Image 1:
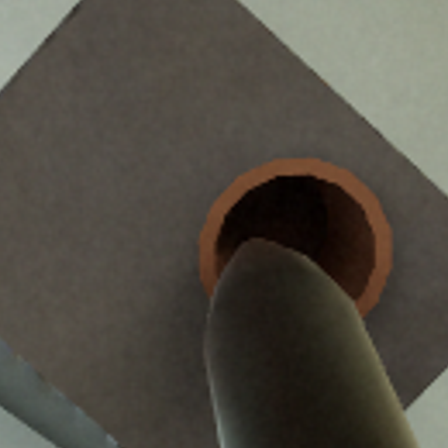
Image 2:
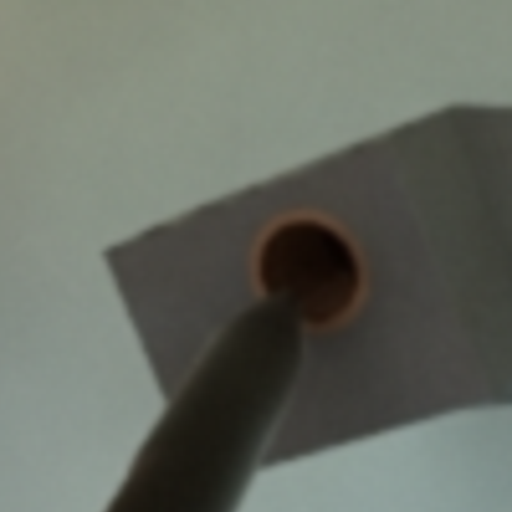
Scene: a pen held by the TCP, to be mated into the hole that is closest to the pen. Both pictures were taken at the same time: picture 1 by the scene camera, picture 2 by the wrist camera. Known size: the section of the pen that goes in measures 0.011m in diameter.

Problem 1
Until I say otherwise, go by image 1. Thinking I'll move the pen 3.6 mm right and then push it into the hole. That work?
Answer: No. Swing the pen's rear end 12 degrees up in the image, pivoting on its leading end. Then make that move, and slide it straight in.
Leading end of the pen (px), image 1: (256, 256)
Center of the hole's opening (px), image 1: (294, 254)
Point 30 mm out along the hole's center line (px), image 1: (371, 317)
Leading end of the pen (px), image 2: (287, 301)
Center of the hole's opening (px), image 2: (308, 272)
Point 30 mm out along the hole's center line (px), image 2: (203, 340)
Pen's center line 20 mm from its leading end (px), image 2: (250, 367)
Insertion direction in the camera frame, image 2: [0.44, -0.20, 0.87]
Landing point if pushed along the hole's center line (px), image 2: (296, 295)
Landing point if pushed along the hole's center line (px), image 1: (251, 251)

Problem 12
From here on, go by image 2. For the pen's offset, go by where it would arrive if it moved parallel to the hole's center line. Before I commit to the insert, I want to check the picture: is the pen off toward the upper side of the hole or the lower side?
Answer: It's off toward the lower side in the picture.
